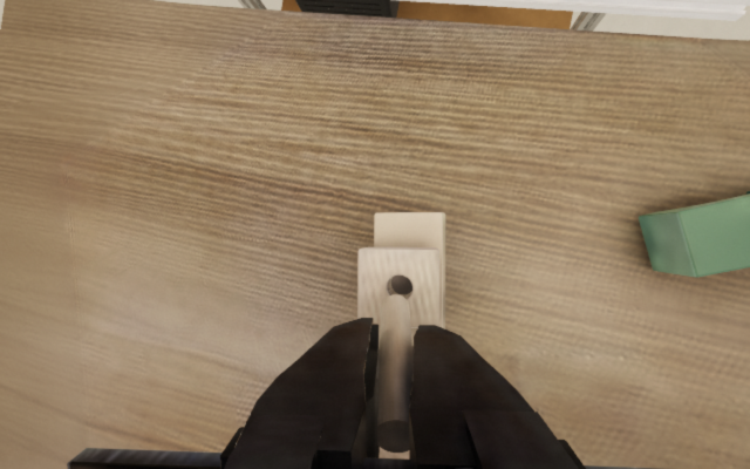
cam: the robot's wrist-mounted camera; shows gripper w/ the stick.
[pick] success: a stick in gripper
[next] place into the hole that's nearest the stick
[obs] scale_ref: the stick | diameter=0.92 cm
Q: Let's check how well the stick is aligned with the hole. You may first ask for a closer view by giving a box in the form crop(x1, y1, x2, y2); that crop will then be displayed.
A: crop(320, 240, 470, 390)
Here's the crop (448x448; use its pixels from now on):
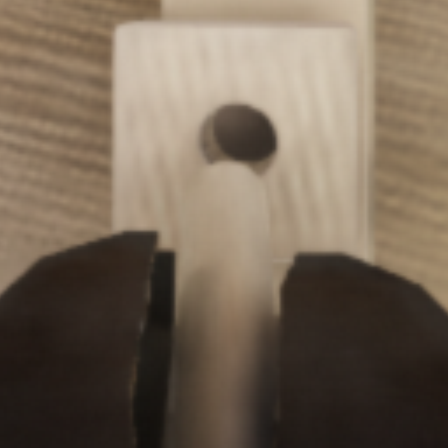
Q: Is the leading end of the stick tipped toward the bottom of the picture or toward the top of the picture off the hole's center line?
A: up
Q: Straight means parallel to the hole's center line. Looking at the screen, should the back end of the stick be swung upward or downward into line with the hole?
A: upward
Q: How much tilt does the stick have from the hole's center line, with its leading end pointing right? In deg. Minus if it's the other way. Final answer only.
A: -6
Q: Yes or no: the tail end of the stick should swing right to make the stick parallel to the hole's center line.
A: no
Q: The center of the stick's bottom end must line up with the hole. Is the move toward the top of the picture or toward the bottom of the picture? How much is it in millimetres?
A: 4.4 mm up
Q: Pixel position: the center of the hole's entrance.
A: [237, 142]
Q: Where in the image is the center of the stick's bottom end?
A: [225, 195]
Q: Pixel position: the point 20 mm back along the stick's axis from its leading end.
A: [226, 313]
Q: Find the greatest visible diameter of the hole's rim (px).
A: 80
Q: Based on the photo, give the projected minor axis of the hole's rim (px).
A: 77
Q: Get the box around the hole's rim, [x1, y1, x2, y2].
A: [198, 103, 276, 181]
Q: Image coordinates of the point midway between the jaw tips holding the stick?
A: [227, 368]
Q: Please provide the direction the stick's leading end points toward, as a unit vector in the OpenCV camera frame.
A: [0.06, -0.35, 0.94]
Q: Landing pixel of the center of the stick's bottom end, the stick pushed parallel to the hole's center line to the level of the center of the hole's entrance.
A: [234, 179]
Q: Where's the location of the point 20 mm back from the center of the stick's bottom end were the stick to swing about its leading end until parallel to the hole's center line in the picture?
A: [201, 241]
